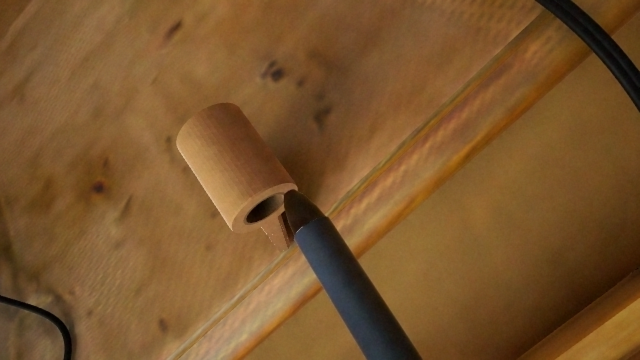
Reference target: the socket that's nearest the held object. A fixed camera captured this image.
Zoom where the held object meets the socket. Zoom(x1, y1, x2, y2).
zoom(220, 120, 440, 340)
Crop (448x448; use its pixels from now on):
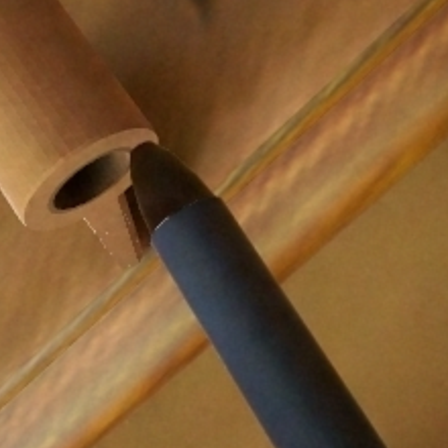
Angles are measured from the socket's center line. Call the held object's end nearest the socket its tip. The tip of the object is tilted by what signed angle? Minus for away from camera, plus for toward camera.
-9°
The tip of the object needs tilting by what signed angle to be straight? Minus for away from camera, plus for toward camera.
+9°
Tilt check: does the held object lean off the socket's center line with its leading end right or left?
Right
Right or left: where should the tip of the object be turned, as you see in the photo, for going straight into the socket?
left
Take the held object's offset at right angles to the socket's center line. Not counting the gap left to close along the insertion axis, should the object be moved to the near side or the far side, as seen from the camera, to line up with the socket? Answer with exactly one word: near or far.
far
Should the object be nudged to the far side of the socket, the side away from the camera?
Yes
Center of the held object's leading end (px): (140,147)
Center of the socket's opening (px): (92,180)
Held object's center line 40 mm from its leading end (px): (309,415)
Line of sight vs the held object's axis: 59°
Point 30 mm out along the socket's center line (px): (223,367)
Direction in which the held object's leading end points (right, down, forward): [-0.49, -0.71, 0.51]
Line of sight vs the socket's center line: 68°
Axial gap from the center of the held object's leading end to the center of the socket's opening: 2.4 mm
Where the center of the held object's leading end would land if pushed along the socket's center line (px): (130,133)
